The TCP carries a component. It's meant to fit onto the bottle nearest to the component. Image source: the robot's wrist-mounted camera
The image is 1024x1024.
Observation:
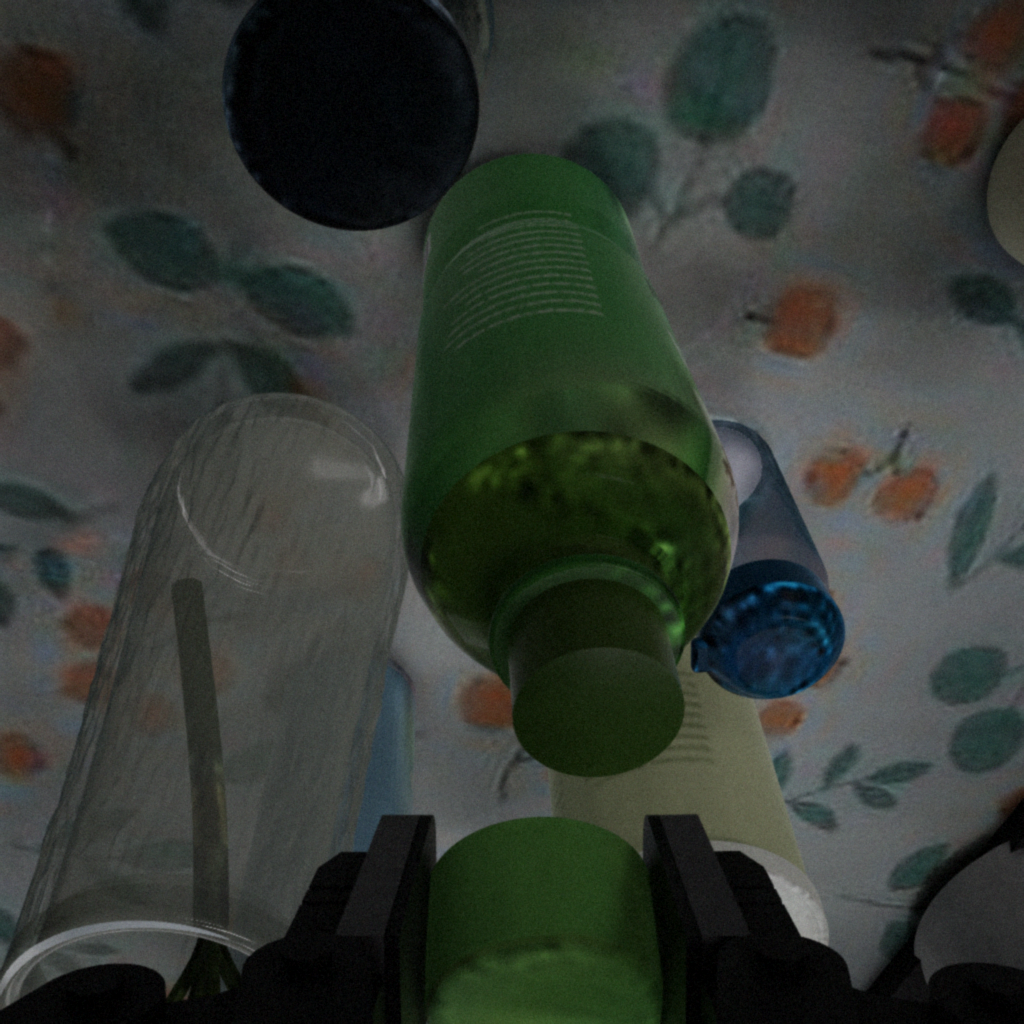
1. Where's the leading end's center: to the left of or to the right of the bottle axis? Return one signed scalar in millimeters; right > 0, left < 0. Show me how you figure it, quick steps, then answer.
Leading end at (538, 890), bottle at (598, 715)
Gap along the axis ≈ 29.0 mm
Pushed straight on, it lands at (527, 736)
Its miss has a component of 72.6 px left
Scale that way ≈ 6.6 px/mm
Offset = 72.6 / 6.6 = 11.0 mm
Answer: -11.0
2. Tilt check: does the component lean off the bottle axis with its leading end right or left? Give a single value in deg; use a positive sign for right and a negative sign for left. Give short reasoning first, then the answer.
Leading end at (538, 890)
10 mm back along its center line: (542, 958)
If it were straight, that would be at (543, 956)
The difference has a component of 1.2 px left
At about 8.08 px/mm, that's 1.2 / 8.08 = 0.1 mm
Its back end leans asin(0.1 / 10) = 1° that way, so its leading end points right
Answer: 1
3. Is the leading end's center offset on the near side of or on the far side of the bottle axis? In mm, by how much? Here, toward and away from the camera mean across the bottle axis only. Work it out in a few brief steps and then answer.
Leading end at (538, 890), bottle at (598, 715)
Gap along the axis ≈ 29.0 mm
Pushed straight on, it lands at (527, 736)
Its miss has a component of 13.3 px to the far side
Scale that way ≈ 4.9 px/mm
Offset = 13.3 / 4.9 = 2.7 mm
Answer: Far side, 2.7 mm
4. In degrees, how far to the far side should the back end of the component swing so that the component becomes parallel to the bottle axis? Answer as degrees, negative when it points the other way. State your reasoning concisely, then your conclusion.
Leading end at (538, 890)
10 mm back along its center line: (542, 958)
If it were straight, that would be at (543, 956)
The difference has a component of 1.7 px to the far side
At about 5.14 px/mm, that's 1.7 / 5.14 = 0.3 mm
Its back end leans asin(0.3 / 10) = 2° that way, so its leading end points to the near side
Answer: -2
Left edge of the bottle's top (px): (511, 724)
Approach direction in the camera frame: [-0.04, -0.53, 0.84]
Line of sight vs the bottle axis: 43 degrees
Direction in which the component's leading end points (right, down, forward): [-0.03, -0.56, 0.83]
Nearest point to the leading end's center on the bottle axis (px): (621, 868)
